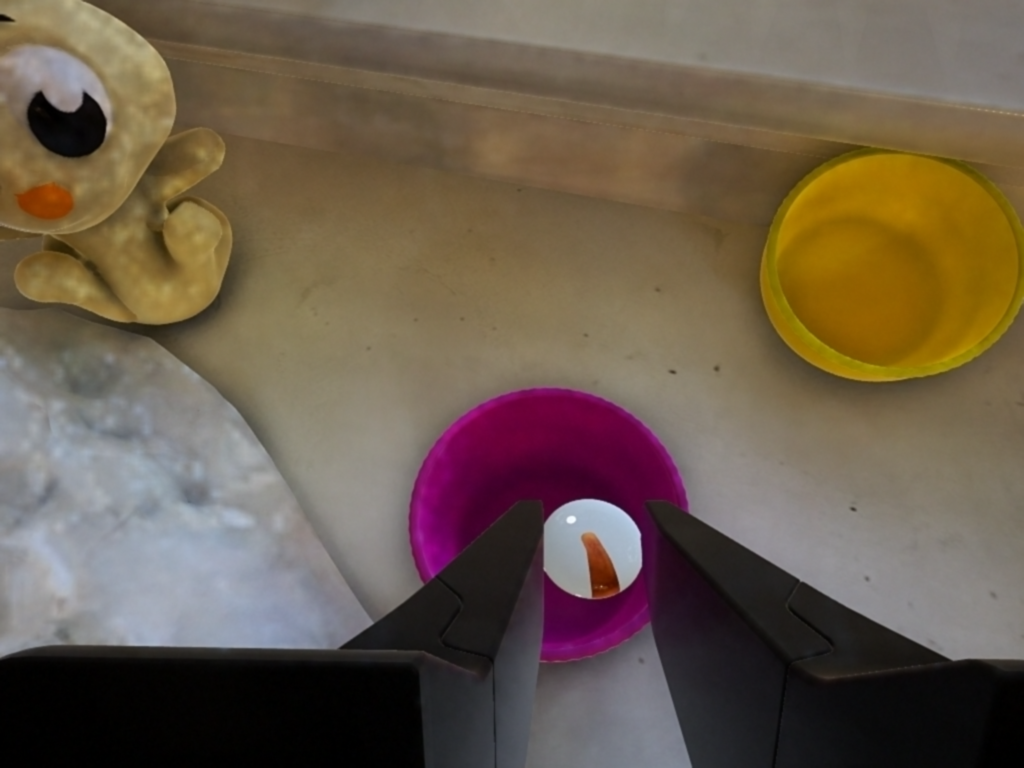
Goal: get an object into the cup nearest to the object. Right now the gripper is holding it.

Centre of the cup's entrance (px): (547, 509)
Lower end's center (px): (589, 555)
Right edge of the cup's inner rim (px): (680, 524)
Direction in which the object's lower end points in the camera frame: [0.03, 0.66, 0.75]
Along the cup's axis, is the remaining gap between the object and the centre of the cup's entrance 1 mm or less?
No
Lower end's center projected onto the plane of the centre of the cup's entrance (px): (584, 577)
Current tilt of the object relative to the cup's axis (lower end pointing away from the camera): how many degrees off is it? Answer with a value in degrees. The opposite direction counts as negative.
-12.5
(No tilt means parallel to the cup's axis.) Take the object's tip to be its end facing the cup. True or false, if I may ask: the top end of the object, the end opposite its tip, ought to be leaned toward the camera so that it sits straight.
True
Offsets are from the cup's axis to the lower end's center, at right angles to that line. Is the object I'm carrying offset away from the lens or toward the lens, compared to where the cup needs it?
It's offset toward the lens.
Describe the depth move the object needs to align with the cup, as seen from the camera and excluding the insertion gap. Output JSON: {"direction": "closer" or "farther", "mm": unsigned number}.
{"direction": "farther", "mm": 13.0}
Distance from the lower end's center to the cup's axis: 15.7 mm
